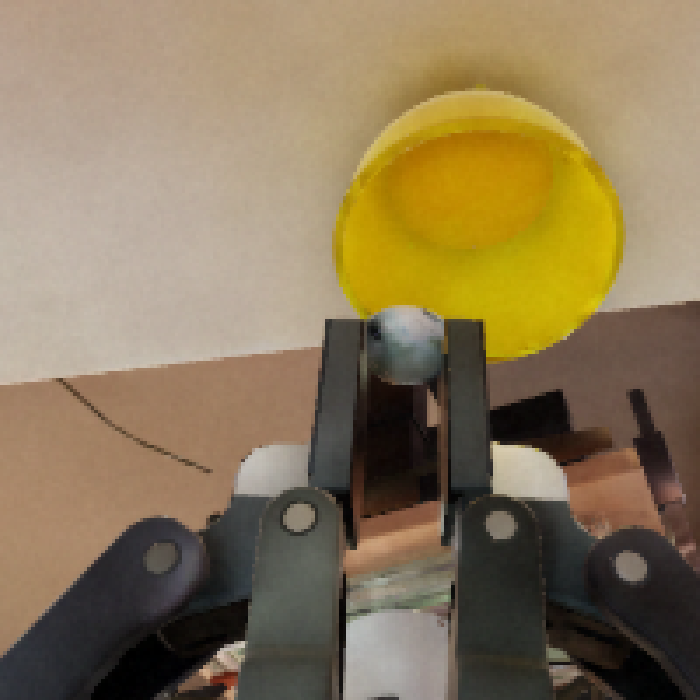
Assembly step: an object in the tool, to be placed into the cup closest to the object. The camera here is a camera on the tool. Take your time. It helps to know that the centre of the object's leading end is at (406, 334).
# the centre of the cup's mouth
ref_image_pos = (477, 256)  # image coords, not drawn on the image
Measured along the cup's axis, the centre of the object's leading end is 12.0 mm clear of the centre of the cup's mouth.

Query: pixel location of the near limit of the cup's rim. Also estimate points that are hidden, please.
(478, 130)

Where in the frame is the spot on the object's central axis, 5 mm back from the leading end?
(406, 351)

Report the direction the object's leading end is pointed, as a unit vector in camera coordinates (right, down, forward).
[0.02, -0.67, 0.74]

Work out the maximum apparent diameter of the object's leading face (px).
89

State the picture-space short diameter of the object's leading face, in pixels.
64

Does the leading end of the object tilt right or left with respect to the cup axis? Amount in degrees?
1° right

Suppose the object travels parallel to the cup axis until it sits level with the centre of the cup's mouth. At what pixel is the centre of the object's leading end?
(407, 297)

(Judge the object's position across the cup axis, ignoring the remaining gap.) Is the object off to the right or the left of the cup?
It's off to the left.

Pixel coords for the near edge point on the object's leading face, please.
(404, 300)

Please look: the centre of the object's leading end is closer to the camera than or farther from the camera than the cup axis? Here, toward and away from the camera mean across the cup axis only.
farther
